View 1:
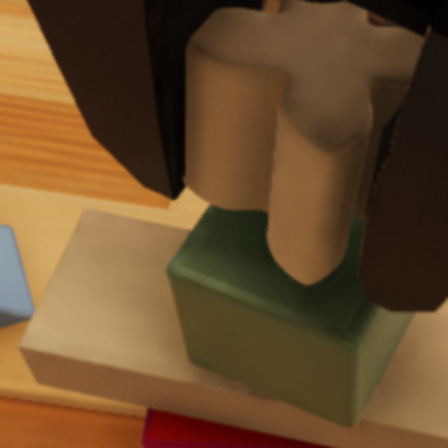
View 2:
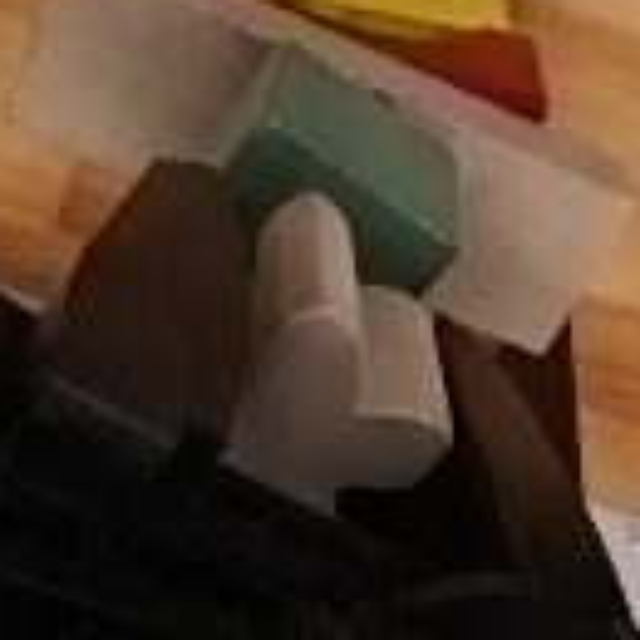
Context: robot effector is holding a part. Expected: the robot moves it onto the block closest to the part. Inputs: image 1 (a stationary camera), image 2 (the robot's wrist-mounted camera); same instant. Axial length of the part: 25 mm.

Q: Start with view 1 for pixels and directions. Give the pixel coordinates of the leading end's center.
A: (306,189)
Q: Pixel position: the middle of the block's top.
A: (305,228)
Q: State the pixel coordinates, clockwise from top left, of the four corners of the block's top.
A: (262,123), (438,192), (353,346), (161,266)
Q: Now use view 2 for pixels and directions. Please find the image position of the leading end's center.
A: (292,311)
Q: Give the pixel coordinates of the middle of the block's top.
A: (296,273)
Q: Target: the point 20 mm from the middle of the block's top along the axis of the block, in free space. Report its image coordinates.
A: (276,369)
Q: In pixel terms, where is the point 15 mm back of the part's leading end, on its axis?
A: (295,387)
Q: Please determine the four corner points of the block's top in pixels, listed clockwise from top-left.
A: (265,121), (464,254), (324,406), (136,288)
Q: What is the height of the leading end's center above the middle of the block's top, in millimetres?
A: 9
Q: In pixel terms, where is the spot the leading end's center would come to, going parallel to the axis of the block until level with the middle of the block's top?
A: (300,273)
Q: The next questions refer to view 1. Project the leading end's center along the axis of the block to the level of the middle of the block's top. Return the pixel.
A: (308,227)
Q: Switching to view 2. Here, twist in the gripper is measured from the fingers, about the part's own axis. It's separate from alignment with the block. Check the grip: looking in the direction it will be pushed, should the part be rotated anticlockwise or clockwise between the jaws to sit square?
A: It should be rotated anticlockwise between the jaws.
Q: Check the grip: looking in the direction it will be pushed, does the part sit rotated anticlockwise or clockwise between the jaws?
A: It sits rotated clockwise between the jaws.
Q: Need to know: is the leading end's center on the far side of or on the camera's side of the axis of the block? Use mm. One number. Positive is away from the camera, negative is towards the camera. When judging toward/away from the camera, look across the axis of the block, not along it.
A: 0
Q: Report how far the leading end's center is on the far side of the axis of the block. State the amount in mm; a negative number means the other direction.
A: 0
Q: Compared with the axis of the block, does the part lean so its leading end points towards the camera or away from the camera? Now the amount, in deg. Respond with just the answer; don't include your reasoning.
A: 1.9° away
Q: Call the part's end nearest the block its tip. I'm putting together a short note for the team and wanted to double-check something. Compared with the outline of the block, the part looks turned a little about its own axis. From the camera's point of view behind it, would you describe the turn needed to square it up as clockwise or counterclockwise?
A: Counterclockwise
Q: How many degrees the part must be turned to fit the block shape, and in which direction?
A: 18.8° counterclockwise
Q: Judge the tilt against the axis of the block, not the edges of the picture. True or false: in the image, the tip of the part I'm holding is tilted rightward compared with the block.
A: False
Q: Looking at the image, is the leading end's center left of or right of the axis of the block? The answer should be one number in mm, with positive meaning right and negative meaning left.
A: 0
